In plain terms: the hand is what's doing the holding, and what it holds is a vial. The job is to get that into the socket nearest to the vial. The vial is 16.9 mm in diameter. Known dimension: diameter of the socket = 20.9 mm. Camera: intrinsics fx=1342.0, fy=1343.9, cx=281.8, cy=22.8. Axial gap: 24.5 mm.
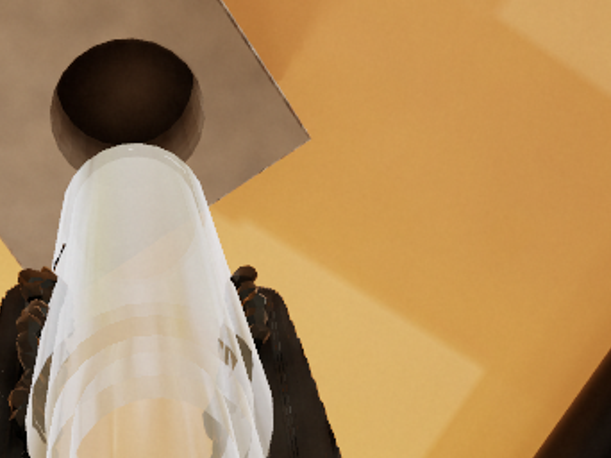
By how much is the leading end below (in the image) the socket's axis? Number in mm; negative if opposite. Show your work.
Leading end at [134, 212], socket at [128, 114]
Gap along the axis ≈ 24.5 mm
Pushed straight in, it lands at [129, 159]
Its miss has a component of 44.8 px toward the bottom of the picture
Scale that way ≈ 7.13 px/mm
Offset = 44.8 / 7.13 = 6.3 mm
Final answer: +6.3
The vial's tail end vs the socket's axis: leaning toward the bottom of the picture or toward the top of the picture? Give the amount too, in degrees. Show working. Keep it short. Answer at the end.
Leading end at [134, 212]
50 mm back along its center line: [144, 342]
If it were straight, that would be at [149, 395]
The difference has a component of 51.7 px toward the top of the picture
At about 11.45 px/mm, that's 51.7 / 11.45 = 4.5 mm
Its tail end leans asin(4.5 / 50) = 5° that way, so its leading end points toward the bottom of the picture
Final answer: 5° up
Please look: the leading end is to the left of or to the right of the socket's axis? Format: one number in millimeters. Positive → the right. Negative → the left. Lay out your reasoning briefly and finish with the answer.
Leading end at [134, 212], socket at [128, 114]
Gap along the axis ≈ 24.5 mm
Pushed straight in, it lands at [129, 159]
Its miss has a component of 1.0 px to the right
Scale that way ≈ 7.36 px/mm
Offset = 1.0 / 7.36 = 0.1 mm
Final answer: +0.1
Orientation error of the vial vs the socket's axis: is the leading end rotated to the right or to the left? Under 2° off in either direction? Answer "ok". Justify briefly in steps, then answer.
Leading end at [134, 212]
50 mm back along its center line: [144, 342]
If it were straight, that would be at [149, 395]
The difference has a component of 4.1 px to the left
At about 12.18 px/mm, that's 4.1 / 12.18 = 0.3 mm
Its tail end leans asin(0.3 / 50) = 0° that way
Final answer: ok
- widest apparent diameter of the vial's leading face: 145 px
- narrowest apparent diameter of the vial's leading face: 140 px
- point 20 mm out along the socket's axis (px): [131, 152]
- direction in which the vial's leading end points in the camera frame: [-0.13, -0.07, 0.99]
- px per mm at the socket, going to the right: 7.4
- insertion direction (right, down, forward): [-0.13, -0.16, 0.98]
